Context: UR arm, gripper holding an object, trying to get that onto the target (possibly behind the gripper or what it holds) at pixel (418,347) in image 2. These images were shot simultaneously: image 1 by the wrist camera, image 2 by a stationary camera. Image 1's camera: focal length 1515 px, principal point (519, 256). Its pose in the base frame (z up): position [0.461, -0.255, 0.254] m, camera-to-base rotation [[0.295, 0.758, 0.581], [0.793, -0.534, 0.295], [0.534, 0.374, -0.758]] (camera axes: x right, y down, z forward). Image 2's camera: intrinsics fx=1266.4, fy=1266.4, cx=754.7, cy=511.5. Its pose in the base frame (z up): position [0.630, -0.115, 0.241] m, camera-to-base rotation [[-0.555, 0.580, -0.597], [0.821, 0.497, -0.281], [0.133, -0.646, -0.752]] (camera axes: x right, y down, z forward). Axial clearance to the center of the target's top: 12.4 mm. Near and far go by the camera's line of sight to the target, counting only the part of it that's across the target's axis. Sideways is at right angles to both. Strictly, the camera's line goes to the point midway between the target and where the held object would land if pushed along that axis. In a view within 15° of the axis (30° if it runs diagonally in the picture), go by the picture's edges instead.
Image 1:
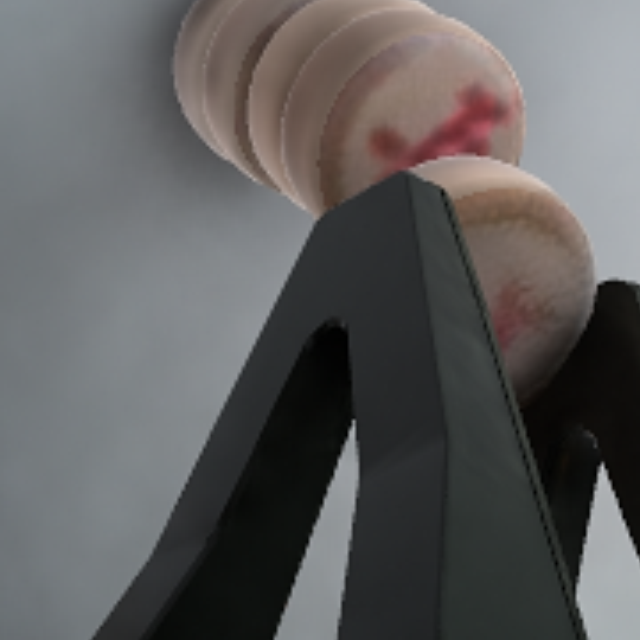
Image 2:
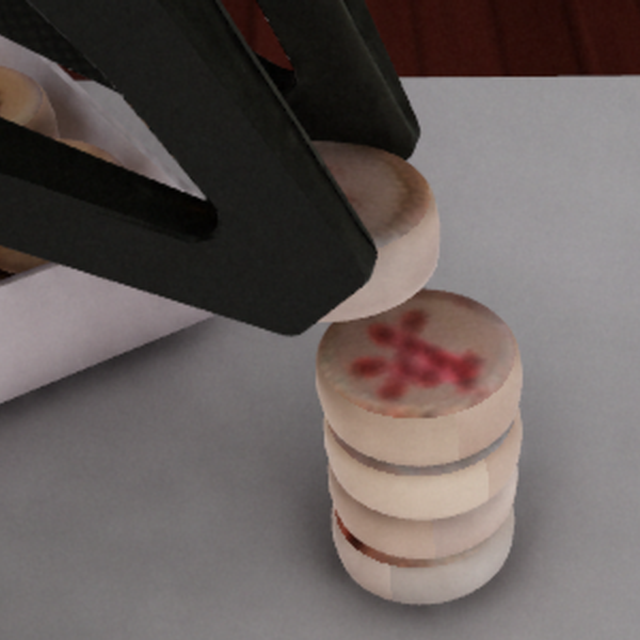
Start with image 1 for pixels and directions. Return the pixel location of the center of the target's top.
(428, 149)

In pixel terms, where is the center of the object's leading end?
(439, 274)

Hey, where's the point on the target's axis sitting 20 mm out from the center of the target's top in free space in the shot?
(530, 216)

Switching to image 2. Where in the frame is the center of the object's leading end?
(330, 263)

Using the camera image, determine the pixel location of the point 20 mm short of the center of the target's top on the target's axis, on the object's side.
(407, 222)

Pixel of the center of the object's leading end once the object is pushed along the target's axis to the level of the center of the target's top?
(342, 338)

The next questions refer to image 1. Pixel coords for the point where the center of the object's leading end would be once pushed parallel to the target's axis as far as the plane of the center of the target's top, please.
(381, 229)

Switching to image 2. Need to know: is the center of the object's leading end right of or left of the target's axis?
Left

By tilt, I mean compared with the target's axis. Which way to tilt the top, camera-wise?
Toward the camera.

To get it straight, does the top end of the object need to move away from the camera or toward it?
Toward

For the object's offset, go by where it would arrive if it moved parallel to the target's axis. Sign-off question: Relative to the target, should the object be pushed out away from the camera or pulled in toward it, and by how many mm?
In toward the camera, 2.7 mm
